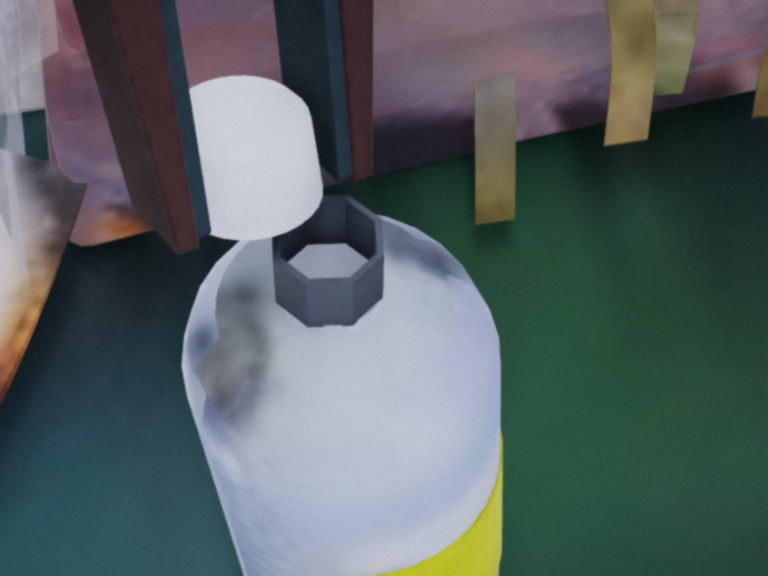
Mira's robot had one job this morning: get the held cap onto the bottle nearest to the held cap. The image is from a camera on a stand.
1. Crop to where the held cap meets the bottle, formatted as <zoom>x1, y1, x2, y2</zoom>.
<zoom>110, 0, 500, 390</zoom>
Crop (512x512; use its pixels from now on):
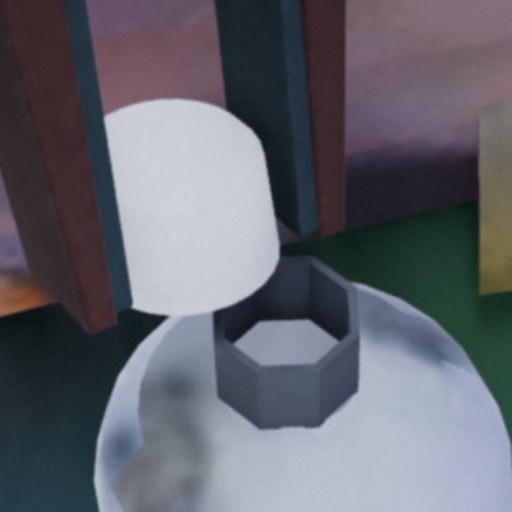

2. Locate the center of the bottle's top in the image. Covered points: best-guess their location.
(286, 312)

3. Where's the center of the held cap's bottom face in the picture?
(185, 253)

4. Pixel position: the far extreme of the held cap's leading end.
(184, 195)

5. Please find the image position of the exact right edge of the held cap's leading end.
(279, 246)

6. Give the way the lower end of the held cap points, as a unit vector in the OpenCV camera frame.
[0.03, 0.73, 0.68]

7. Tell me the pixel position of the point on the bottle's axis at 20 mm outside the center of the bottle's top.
(284, 227)

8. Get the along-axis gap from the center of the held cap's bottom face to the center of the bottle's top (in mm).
8.3 mm

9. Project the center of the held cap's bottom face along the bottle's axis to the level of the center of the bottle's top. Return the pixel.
(188, 288)

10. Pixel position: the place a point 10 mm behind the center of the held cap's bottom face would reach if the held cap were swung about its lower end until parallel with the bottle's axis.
(181, 210)

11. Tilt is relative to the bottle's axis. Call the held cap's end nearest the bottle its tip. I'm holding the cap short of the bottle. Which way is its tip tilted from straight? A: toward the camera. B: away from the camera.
A

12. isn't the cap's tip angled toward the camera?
yes

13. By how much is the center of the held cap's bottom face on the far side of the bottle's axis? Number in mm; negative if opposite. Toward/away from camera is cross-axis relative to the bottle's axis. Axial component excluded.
5.6

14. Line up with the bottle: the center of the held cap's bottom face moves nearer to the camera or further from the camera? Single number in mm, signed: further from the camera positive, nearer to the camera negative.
-5.6

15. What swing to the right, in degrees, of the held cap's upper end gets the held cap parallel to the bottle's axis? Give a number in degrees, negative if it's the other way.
1.7
